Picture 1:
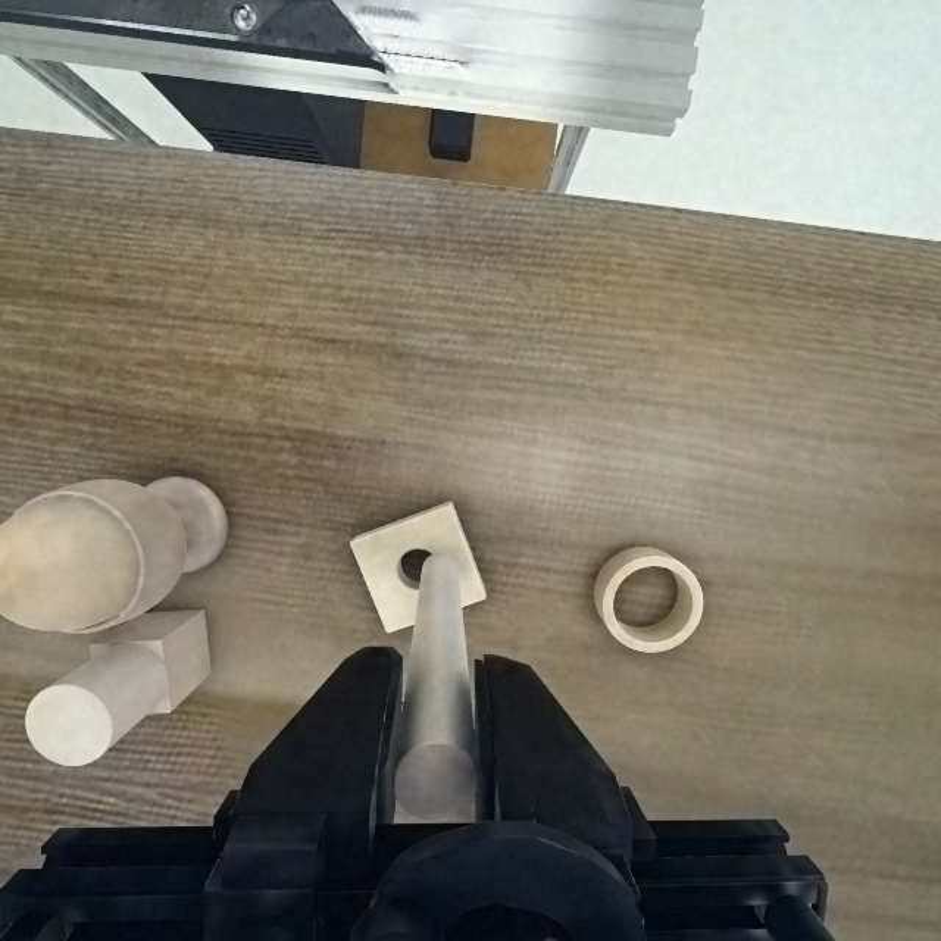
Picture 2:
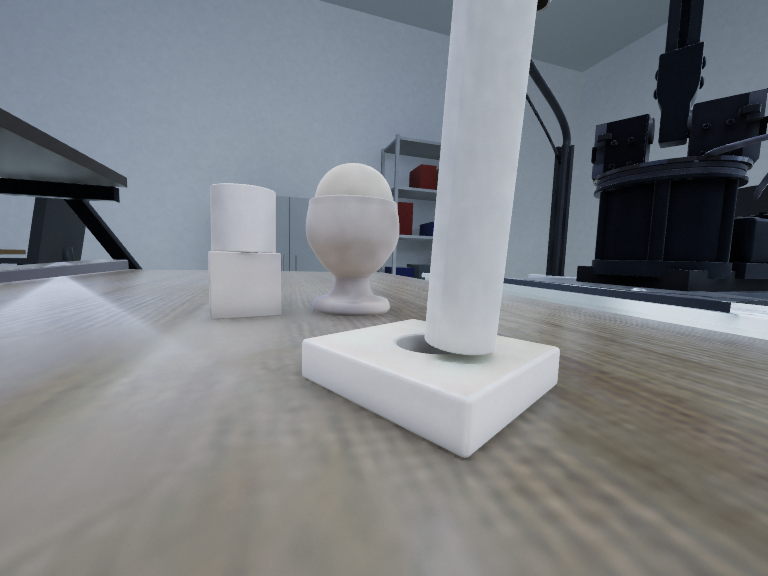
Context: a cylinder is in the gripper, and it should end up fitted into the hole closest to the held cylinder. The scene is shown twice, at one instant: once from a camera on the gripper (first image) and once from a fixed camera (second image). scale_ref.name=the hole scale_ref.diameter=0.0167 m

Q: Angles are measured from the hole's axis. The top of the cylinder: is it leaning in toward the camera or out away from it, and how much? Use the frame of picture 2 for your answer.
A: In toward the camera, 3 degrees

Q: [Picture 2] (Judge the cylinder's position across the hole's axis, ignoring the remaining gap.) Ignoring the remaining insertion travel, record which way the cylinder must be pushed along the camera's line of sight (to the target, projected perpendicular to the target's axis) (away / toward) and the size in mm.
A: Away, 7 mm

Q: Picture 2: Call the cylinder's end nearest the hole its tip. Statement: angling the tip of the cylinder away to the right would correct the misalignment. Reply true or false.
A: true

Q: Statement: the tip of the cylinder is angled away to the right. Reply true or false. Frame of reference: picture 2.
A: false

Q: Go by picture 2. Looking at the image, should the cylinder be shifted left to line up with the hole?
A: Yes

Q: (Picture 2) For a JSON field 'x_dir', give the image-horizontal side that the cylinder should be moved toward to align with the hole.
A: left
